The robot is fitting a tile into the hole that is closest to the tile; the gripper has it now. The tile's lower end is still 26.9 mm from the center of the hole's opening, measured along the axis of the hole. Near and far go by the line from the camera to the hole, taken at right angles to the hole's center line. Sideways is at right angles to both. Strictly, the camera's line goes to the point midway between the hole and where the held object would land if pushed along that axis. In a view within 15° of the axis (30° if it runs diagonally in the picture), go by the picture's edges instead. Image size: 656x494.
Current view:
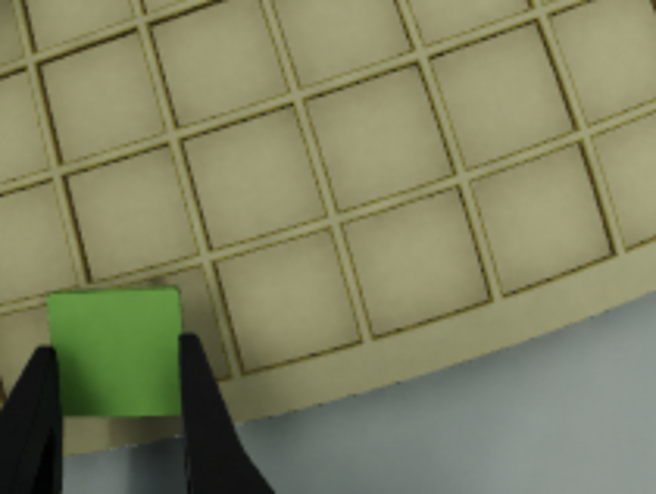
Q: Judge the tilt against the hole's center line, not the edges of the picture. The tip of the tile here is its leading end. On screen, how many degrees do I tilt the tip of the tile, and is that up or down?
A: 10.7°, down
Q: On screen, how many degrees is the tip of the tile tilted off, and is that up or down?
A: 10.7°, up
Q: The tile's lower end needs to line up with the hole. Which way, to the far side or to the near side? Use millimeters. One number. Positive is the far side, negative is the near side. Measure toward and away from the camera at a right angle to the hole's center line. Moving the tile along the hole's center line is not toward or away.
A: 0
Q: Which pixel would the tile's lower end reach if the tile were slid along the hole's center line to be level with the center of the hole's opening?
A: [156, 333]
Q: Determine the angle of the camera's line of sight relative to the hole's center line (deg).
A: 16.7
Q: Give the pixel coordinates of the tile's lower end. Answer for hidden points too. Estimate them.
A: [119, 350]
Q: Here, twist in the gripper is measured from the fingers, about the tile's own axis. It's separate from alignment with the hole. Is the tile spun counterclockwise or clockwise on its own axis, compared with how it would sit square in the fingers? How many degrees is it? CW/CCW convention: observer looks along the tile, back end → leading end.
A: 0.8° counterclockwise
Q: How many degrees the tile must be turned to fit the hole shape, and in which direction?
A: 12.4° counterclockwise
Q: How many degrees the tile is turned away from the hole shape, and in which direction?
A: 12.4° clockwise
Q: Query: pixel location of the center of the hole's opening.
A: [159, 335]
